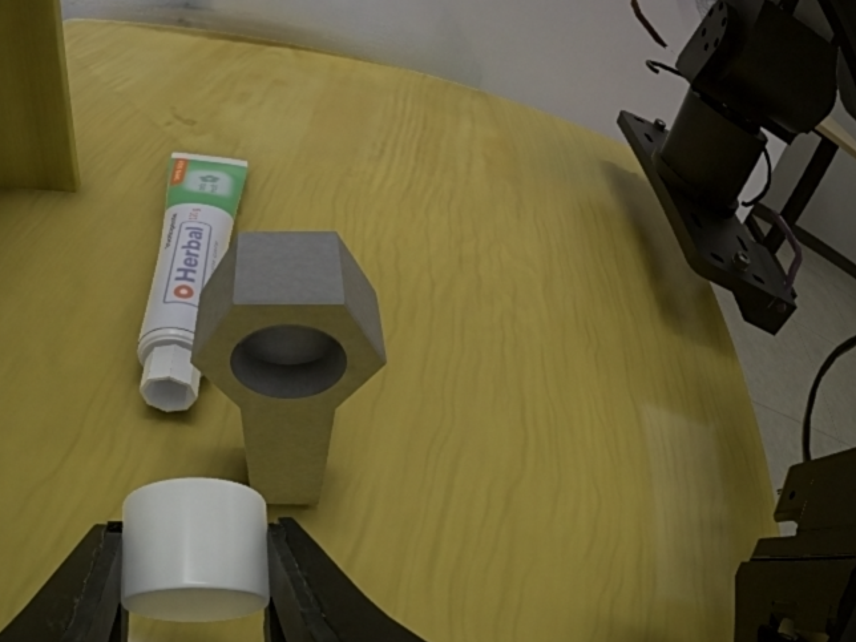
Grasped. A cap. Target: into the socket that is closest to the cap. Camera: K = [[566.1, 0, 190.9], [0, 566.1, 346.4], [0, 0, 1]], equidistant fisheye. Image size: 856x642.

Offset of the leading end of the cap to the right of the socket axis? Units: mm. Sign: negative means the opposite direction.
-16.9

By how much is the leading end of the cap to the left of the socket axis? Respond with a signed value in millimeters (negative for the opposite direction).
16.9

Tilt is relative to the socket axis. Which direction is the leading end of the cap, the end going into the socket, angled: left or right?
left

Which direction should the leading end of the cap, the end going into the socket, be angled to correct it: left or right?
right

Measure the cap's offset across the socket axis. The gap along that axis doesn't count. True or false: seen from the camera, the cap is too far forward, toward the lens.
True

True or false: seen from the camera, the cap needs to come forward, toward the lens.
False

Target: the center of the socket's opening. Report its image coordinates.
(288, 364)

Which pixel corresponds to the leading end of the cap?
(194, 508)

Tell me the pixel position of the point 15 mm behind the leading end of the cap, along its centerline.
(194, 589)

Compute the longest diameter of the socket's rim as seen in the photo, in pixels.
117 px

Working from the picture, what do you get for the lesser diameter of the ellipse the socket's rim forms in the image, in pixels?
74 px

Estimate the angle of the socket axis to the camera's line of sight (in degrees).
51.0°

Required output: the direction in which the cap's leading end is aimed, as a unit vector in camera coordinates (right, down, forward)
[0.00, -0.76, 0.65]

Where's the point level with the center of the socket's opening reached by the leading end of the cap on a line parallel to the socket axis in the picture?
(214, 339)

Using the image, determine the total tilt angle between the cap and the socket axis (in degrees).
6.5°
